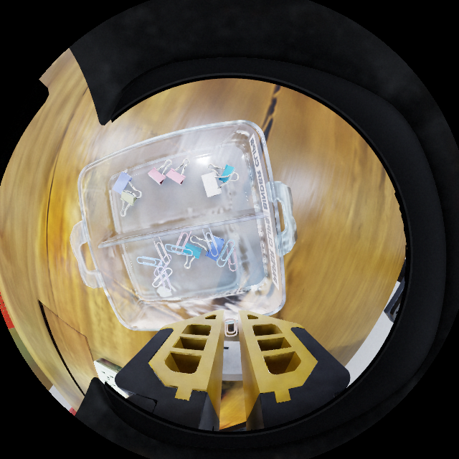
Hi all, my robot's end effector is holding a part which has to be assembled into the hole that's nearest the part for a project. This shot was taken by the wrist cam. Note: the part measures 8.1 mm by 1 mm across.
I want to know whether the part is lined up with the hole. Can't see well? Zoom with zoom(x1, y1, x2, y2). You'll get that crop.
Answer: zoom(170, 300, 270, 400)
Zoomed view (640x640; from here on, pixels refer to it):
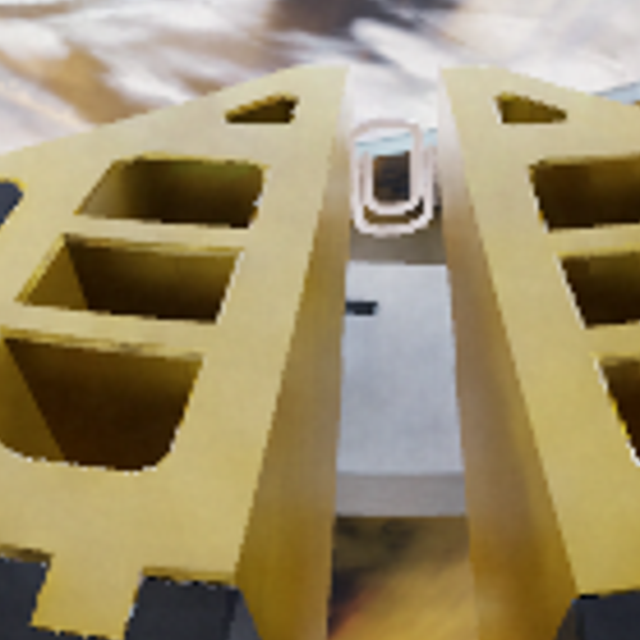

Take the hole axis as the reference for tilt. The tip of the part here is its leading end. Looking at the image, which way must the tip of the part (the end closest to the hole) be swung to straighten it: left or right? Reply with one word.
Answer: left

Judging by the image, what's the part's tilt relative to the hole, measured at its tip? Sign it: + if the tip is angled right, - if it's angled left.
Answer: 6°

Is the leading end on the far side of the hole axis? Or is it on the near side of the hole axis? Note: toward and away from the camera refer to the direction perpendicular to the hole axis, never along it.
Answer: near side

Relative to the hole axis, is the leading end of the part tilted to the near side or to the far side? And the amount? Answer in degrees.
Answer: 5 deg to the far side
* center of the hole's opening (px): [344, 306]
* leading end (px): [394, 231]
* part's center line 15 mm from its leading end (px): [392, 180]
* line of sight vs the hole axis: 20 deg
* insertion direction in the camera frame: [-0.10, 0.86, 0.49]
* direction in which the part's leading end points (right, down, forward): [0.02, 0.83, 0.55]
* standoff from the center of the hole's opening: 0.033 m
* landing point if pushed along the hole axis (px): [365, 324]
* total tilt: 8 deg
